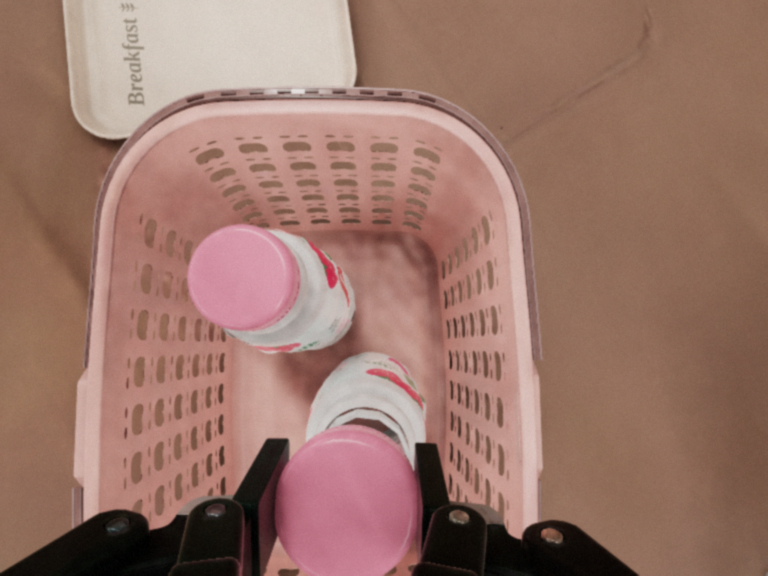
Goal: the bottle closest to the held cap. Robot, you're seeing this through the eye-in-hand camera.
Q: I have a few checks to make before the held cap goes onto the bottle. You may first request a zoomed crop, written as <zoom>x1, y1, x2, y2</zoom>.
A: <zoom>230, 286, 520, 576</zoom>
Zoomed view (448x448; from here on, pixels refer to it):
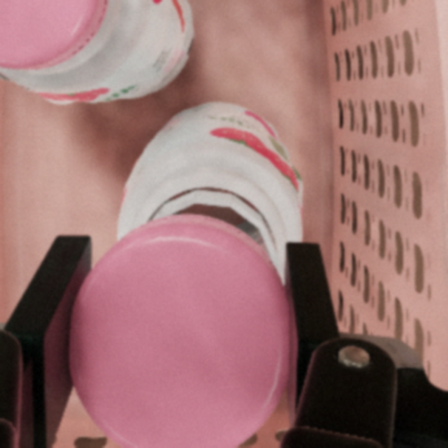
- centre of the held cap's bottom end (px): (185, 322)
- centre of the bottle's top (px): (205, 272)
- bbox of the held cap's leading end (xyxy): [80, 214, 289, 434]
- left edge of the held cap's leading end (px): (80, 322)
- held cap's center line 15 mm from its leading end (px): (180, 341)
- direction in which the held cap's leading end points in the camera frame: [-0.01, 0.17, 0.99]
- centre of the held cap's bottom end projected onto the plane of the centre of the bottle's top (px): (194, 279)
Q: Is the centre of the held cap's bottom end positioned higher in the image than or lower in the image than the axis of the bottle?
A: lower
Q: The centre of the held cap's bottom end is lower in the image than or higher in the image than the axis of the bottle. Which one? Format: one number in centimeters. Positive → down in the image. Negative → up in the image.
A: +0.2
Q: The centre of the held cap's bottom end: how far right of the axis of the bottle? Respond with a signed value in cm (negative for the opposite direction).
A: -0.3
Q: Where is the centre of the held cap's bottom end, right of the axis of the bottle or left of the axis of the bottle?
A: left
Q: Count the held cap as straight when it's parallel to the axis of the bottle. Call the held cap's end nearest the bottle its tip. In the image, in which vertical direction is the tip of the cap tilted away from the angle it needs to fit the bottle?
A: Down
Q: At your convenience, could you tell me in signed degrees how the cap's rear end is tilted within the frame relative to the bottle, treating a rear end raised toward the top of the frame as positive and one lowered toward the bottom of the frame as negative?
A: +4°
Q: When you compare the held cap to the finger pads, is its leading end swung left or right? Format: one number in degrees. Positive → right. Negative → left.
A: -1
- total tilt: 4°
